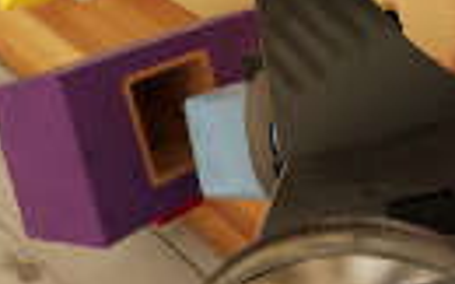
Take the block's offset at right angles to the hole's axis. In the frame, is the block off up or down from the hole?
down
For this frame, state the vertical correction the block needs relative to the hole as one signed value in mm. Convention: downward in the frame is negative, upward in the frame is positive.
+7.5 mm
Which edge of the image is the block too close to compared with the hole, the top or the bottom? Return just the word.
bottom
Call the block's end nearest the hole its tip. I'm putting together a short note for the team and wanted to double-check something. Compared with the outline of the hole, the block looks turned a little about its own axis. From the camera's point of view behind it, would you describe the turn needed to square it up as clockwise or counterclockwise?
Counterclockwise
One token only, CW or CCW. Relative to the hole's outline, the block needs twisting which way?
CCW
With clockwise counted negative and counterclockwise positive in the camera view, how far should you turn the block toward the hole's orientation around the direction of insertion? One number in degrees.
+6°
